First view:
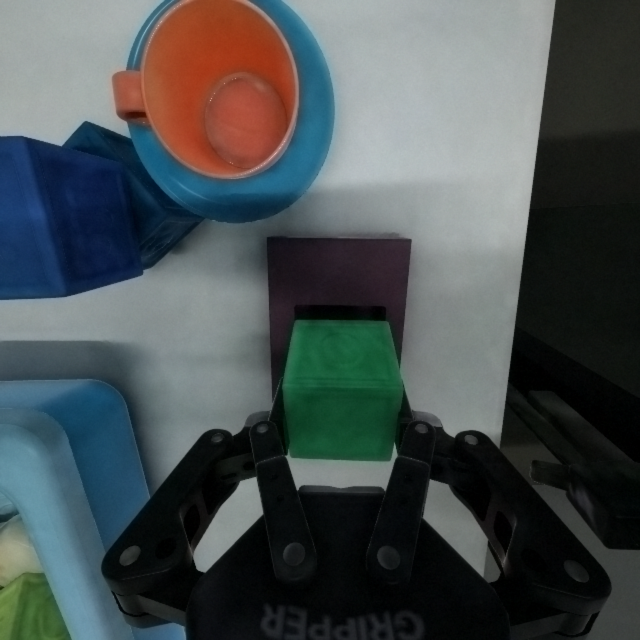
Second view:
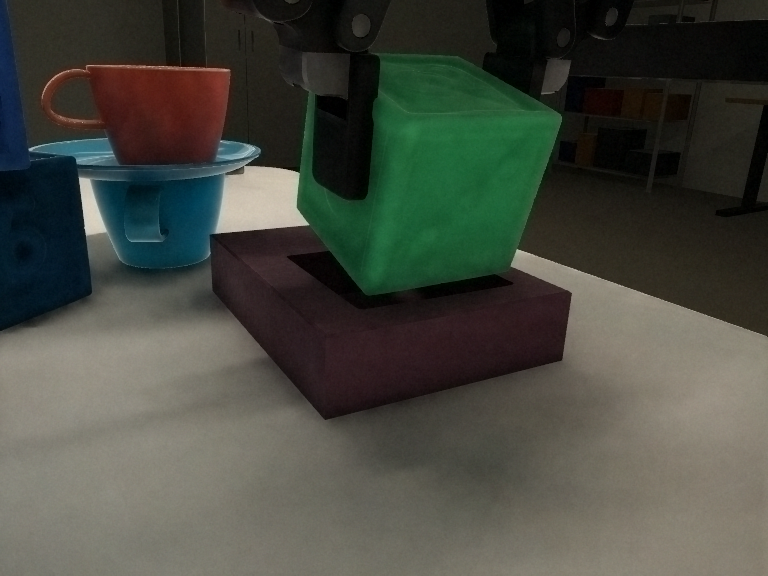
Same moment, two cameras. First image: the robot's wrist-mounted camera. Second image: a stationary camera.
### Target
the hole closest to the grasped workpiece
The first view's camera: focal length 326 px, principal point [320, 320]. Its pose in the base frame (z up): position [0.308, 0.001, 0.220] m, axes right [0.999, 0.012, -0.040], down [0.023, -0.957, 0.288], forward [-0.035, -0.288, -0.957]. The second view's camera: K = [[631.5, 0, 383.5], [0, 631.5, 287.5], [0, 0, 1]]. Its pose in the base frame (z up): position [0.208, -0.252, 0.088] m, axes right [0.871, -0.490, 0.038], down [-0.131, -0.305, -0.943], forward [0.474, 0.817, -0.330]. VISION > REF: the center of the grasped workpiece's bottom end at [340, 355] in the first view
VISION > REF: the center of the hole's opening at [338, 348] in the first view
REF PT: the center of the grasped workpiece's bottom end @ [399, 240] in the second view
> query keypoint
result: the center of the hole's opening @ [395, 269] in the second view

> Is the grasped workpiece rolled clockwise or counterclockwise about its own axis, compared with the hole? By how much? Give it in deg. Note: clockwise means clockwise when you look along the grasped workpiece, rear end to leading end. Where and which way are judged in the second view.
counterclockwise, 1°

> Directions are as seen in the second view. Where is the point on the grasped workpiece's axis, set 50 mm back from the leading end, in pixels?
[430, 91]

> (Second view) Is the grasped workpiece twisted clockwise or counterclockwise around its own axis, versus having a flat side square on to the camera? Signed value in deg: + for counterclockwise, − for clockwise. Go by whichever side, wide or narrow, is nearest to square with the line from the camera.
36

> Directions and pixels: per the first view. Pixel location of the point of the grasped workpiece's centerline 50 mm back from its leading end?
[340, 421]

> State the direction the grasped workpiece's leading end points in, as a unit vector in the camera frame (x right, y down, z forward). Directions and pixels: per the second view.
[-0.17, 0.81, 0.56]

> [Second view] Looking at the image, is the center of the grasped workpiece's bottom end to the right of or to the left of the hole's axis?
right

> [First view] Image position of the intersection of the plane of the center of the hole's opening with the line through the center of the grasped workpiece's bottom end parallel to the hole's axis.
[340, 349]

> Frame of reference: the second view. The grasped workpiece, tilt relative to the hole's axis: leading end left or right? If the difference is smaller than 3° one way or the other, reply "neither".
left

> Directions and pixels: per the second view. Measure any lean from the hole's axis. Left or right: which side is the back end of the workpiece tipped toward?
Right

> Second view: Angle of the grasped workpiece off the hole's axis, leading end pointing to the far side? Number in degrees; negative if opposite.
15

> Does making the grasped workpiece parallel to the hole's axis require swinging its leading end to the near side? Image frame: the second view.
yes

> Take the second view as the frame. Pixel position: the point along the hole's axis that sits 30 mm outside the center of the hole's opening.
[399, 180]

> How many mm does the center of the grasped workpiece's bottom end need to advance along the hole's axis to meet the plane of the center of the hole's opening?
10.2 mm

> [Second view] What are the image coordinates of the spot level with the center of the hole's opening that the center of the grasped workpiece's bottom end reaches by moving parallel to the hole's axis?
[398, 269]

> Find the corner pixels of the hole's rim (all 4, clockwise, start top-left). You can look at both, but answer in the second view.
[284, 255], [420, 240], [517, 284], [359, 310]

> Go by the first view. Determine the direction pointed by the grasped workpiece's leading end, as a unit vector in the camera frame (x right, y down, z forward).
[0.05, -0.55, 0.83]

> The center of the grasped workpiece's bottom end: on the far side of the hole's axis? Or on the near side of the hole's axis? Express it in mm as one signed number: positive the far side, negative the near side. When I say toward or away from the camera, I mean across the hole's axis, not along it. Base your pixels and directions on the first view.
0.5

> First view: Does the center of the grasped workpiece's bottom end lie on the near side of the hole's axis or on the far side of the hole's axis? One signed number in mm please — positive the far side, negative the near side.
0.5
